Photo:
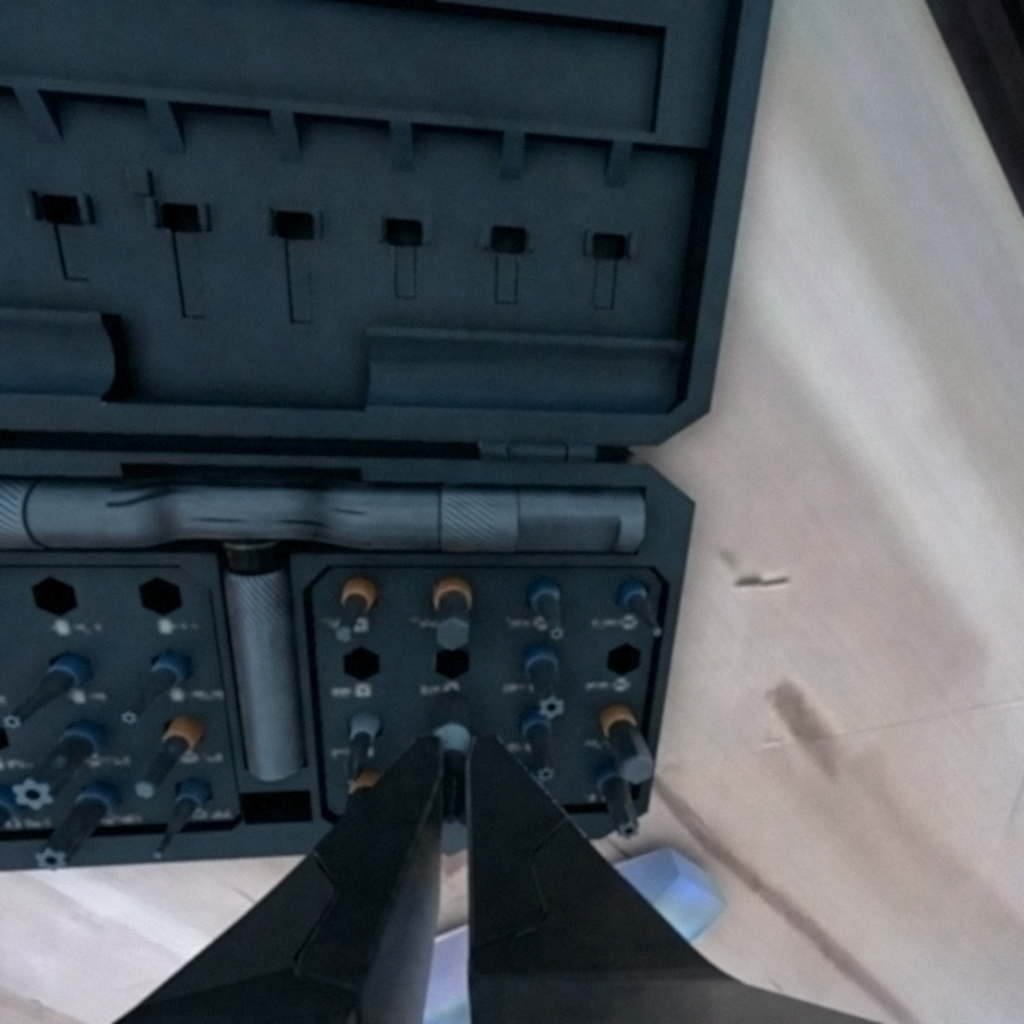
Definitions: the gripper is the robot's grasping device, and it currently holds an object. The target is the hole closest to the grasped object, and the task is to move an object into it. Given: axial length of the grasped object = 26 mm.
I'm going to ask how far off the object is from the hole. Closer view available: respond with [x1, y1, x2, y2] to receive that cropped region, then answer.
[330, 570, 600, 840]
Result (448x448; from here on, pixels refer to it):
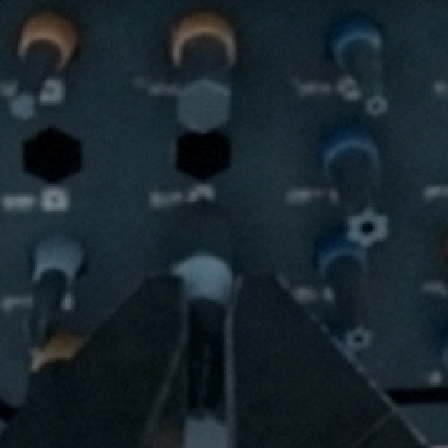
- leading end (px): x=202, y=219
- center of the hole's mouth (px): x=203, y=153
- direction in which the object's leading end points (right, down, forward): [-0.10, -0.32, 0.94]
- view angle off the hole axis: 33 deg
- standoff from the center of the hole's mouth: 8.6 mm
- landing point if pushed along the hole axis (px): x=203, y=174

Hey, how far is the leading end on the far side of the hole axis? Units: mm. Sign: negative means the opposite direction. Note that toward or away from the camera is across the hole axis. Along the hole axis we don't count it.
3.0

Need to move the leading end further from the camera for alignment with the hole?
no

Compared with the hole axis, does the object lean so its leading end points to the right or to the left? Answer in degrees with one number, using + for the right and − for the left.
0

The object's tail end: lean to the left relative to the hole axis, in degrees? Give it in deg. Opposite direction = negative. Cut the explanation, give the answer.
0

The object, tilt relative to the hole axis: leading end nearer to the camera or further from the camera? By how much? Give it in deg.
nearer, 1 deg

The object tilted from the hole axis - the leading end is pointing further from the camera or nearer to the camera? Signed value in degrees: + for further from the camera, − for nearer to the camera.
-1
